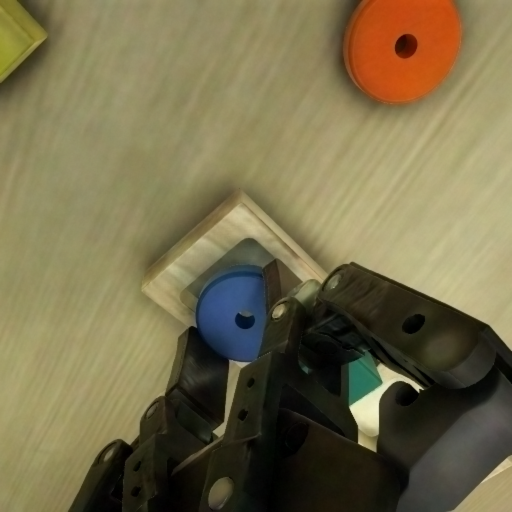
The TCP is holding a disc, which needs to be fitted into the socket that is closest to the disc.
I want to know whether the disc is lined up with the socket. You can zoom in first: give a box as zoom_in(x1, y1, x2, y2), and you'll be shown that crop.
zoom_in(90, 160, 310, 380)
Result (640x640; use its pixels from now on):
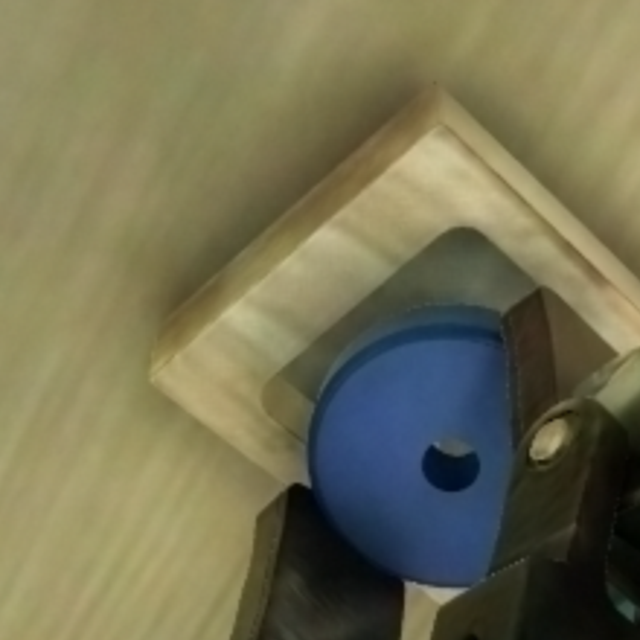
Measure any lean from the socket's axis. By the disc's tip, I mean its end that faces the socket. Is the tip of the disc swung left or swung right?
It's swung right.
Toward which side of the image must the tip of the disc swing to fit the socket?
Left
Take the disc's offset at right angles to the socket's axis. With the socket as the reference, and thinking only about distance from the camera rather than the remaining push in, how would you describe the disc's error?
Further from the camera than the target
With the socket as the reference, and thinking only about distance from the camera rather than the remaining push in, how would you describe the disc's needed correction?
Closer to the camera
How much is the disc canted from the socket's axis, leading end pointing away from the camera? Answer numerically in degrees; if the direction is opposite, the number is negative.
10
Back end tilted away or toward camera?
toward
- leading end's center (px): (456,430)
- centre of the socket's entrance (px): (453,395)
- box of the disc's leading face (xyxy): [317, 299, 597, 553]
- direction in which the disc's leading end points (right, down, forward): [0.06, -0.34, 0.94]
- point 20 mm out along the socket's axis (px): (464,484)
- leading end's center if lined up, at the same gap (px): (456,420)
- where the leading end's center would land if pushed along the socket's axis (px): (453,405)
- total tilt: 13°
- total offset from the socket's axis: 1.6 mm
